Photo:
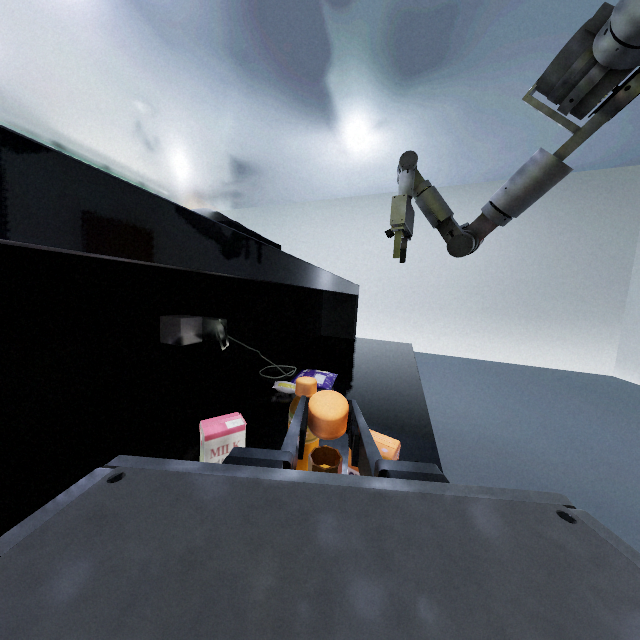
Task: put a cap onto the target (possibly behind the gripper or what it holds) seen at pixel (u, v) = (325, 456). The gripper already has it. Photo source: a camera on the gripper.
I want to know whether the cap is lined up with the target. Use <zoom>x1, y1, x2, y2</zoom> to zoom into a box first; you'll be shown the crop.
<zoom>270, 360, 400, 490</zoom>
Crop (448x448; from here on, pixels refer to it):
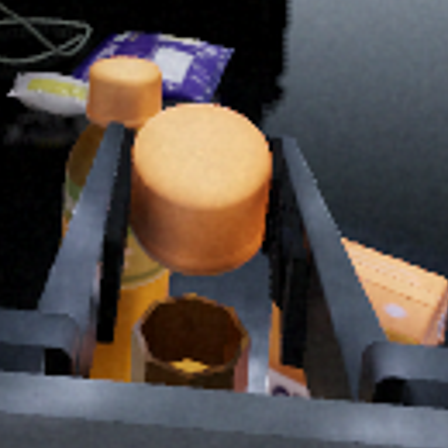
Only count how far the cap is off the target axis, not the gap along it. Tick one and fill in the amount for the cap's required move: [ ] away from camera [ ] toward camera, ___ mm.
Toward camera, 7 mm
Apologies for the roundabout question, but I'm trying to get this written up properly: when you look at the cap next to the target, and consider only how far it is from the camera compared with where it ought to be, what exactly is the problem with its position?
It's too far from the camera
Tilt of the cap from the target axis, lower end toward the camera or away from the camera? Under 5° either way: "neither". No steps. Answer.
Away
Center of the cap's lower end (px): (197, 213)
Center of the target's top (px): (190, 331)
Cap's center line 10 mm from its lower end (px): (199, 180)
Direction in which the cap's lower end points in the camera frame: [-0.04, 0.91, 0.41]
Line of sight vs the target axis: 53°
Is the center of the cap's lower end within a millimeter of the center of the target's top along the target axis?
No
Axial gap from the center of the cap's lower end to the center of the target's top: 23 mm
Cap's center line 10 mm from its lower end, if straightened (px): (200, 171)
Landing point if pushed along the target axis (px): (191, 310)
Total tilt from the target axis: 19°
